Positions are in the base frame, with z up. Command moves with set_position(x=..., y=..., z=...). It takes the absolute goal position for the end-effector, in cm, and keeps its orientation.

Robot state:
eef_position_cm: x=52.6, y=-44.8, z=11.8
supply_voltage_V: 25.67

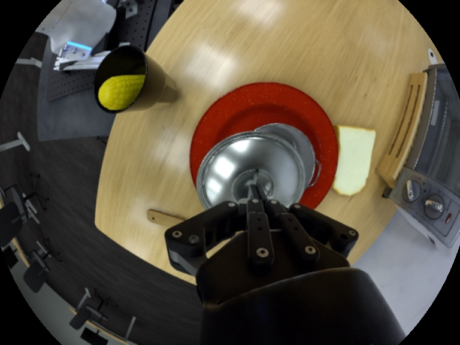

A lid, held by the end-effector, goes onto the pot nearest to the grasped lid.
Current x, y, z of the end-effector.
x=52.6, y=-44.8, z=11.8
